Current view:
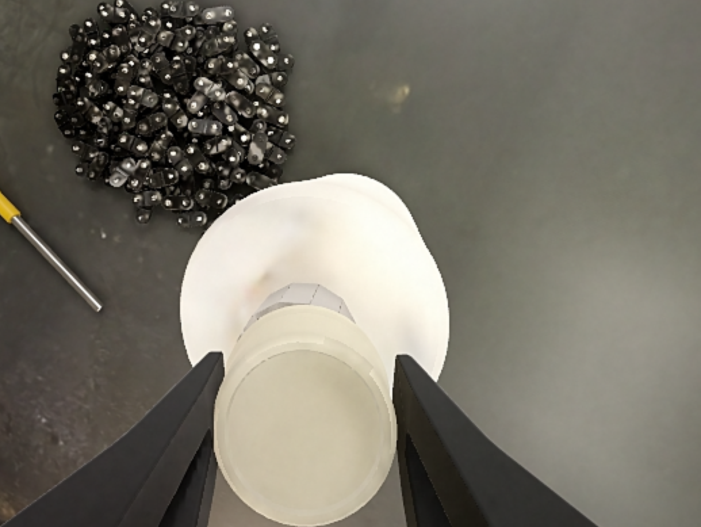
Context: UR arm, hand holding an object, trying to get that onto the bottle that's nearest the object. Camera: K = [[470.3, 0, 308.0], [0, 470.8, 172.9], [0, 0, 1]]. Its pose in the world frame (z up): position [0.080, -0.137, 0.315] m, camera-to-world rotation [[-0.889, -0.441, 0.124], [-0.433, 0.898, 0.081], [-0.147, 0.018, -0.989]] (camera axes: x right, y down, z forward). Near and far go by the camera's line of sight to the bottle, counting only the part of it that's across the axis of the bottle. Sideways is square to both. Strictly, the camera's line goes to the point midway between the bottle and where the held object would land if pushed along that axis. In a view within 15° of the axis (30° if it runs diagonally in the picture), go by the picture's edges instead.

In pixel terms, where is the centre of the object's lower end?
[305, 385]
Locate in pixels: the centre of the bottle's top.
[293, 361]
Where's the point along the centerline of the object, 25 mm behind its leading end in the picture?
[303, 431]
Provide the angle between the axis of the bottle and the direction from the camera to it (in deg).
25 degrees
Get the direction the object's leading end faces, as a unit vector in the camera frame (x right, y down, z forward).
[0.01, 0.09, 1.00]
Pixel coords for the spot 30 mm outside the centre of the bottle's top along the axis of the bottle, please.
[266, 421]
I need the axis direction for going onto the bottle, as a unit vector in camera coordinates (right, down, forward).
[0.15, -0.02, 0.99]
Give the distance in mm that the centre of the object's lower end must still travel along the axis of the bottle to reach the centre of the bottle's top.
8.3 mm
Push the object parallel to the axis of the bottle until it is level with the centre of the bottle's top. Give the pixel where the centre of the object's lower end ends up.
[310, 371]
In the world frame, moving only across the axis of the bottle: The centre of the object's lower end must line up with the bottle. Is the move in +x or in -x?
+x
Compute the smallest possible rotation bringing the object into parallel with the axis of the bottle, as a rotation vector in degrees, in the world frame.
[-9, 4, 0]
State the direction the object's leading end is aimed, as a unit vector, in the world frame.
[0.07, 0.16, -0.98]
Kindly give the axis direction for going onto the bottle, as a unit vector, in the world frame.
[0.00, 0.00, -1.00]
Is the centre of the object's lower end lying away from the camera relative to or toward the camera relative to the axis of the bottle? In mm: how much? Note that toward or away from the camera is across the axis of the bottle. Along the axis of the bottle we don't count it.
away, 0.5 mm
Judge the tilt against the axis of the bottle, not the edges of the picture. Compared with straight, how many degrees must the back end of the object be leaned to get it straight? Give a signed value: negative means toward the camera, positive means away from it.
+9°
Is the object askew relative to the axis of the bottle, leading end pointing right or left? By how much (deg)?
left, 5 degrees
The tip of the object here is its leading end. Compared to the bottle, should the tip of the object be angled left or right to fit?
Right.
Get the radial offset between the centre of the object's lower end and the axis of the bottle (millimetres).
5.3 mm
